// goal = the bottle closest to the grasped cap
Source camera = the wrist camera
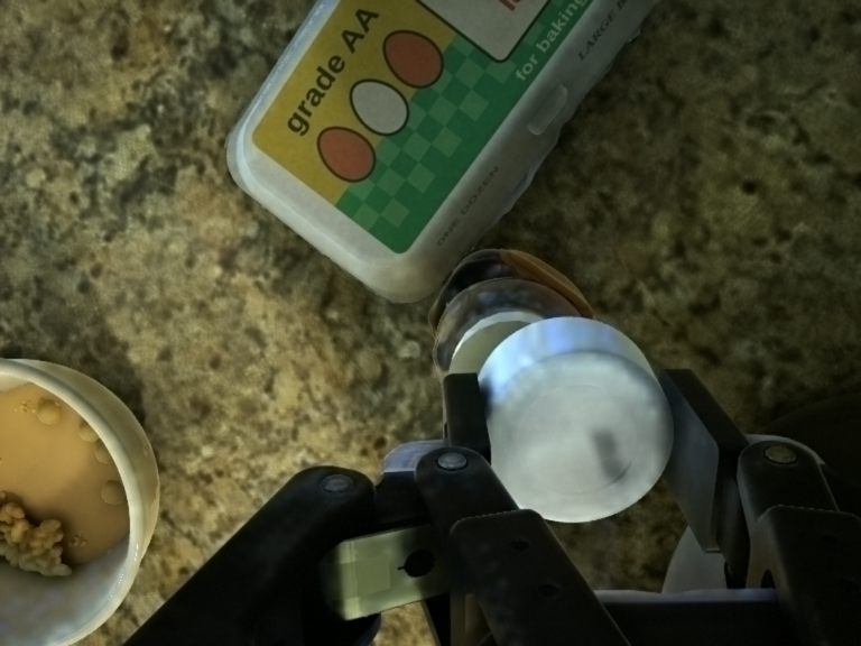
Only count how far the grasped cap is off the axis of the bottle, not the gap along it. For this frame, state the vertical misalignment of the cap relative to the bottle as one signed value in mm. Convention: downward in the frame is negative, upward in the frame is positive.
+3.8 mm
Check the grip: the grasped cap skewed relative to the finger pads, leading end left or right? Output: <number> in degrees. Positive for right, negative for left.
1
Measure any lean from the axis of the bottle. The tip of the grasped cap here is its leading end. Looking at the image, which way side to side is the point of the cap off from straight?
Left
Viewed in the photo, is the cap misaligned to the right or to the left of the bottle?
Right
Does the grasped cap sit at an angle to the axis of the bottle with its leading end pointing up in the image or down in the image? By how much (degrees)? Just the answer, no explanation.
9° up
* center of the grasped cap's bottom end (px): (564, 402)
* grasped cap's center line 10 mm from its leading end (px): (570, 421)
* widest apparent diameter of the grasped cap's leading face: 183 px
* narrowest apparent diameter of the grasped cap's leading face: 165 px
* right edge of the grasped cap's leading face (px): (655, 401)
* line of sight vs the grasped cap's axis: 26°
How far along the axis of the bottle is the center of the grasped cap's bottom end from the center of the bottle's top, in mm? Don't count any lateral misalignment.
Unclear when looking along the axis: about 10 to 32 mm. A side view would help.
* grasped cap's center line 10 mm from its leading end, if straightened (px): (566, 414)
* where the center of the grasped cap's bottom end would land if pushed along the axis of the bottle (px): (557, 373)
